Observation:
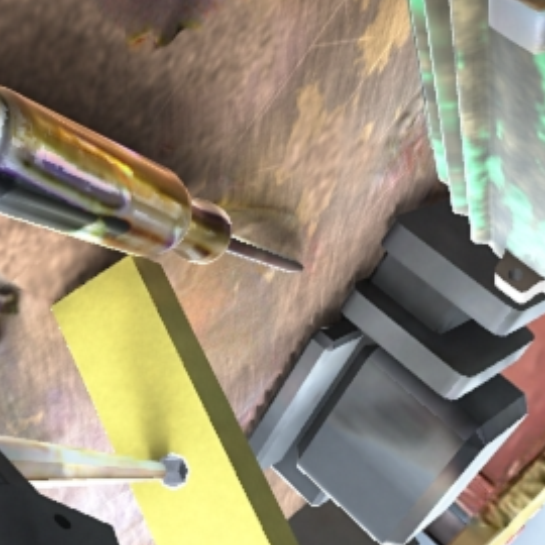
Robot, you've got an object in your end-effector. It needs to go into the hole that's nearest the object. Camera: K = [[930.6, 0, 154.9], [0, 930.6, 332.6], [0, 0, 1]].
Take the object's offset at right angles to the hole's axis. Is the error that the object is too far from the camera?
Yes

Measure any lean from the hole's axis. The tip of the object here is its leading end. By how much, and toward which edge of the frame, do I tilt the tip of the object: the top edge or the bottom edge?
4° toward the top edge

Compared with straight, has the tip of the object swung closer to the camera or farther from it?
closer

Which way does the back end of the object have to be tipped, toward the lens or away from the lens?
Toward the lens

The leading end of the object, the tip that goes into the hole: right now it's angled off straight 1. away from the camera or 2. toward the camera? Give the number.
2
